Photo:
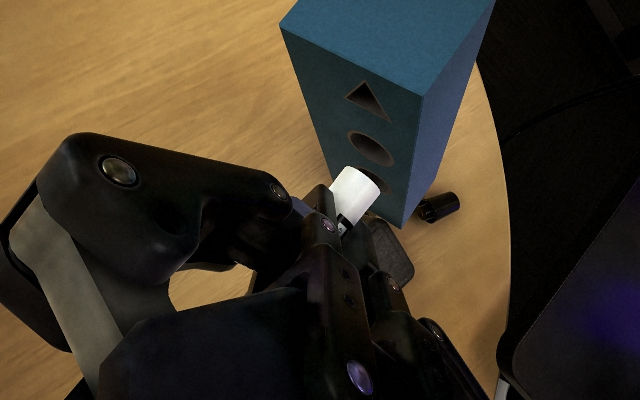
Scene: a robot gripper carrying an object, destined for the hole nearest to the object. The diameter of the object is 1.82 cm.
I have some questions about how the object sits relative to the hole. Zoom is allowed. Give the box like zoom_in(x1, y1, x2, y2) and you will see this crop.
zoom_in(310, 90, 450, 230)
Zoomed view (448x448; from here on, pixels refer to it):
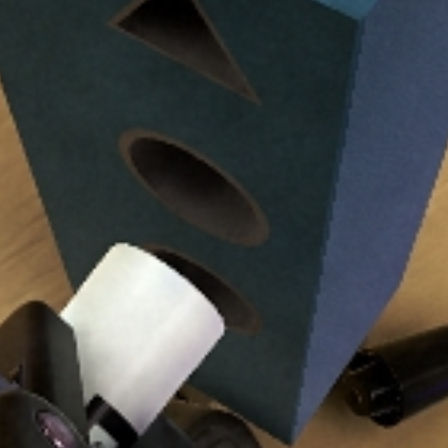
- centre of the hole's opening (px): (192,189)
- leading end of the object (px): (169,287)
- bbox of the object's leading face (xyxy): [114, 241, 226, 332]
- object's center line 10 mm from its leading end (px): (122,346)
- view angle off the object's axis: 76°
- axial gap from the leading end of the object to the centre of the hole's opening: 11.2 mm
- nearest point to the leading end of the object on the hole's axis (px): (143,257)
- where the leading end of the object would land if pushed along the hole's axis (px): (217,220)
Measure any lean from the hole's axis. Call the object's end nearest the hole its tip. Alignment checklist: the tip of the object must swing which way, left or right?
left
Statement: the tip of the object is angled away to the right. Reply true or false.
true
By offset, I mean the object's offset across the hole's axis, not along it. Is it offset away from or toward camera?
Away
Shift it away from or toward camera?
Toward
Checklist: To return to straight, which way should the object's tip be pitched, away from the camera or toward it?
The tip should be pitched 2° away from the camera.
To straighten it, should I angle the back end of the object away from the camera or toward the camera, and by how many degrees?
Toward the camera, 2 degrees
